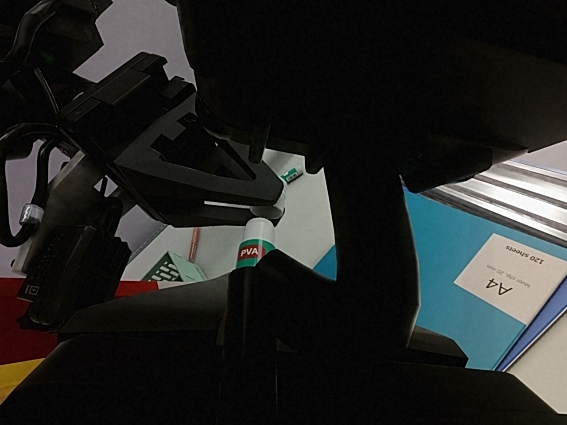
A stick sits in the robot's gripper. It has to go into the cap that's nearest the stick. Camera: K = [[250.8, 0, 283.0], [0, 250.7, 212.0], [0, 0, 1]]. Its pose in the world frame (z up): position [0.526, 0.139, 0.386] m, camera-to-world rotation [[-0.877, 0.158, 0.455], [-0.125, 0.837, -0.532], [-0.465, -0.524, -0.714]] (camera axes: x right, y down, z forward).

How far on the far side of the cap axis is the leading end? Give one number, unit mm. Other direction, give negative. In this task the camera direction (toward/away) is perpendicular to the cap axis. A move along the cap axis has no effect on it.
0.5
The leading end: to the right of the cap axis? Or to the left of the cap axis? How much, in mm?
1.7 mm left
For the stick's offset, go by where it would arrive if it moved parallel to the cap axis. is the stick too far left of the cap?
yes
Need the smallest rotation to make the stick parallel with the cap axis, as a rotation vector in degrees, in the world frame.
[-9, 0, -13]
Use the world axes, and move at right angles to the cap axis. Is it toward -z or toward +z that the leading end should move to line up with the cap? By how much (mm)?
0.7 mm -z
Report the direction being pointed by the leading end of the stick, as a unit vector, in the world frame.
[0.17, -0.98, -0.11]
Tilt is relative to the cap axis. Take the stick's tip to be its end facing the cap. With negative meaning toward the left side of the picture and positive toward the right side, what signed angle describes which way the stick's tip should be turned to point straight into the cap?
+4.6°
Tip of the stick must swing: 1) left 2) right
2
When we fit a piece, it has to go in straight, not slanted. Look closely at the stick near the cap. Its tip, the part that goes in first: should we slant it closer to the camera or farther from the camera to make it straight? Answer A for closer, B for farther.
A
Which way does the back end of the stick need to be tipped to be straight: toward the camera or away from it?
The back end needs to be tipped away from the camera.
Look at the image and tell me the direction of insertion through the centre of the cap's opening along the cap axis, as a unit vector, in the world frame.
[-0.05, -1.00, 0.04]
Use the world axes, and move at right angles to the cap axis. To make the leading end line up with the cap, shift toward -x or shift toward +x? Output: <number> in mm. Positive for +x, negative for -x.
-1.6
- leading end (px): (260, 226)
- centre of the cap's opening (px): (266, 211)
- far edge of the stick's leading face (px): (258, 234)
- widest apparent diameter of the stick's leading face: 28 px
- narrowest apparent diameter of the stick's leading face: 17 px
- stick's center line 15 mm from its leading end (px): (257, 248)
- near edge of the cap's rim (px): (267, 203)
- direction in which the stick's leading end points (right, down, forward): [0.02, -0.74, 0.68]
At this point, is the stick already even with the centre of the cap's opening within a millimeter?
no
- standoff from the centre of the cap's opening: 9.9 mm
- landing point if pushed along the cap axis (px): (263, 211)
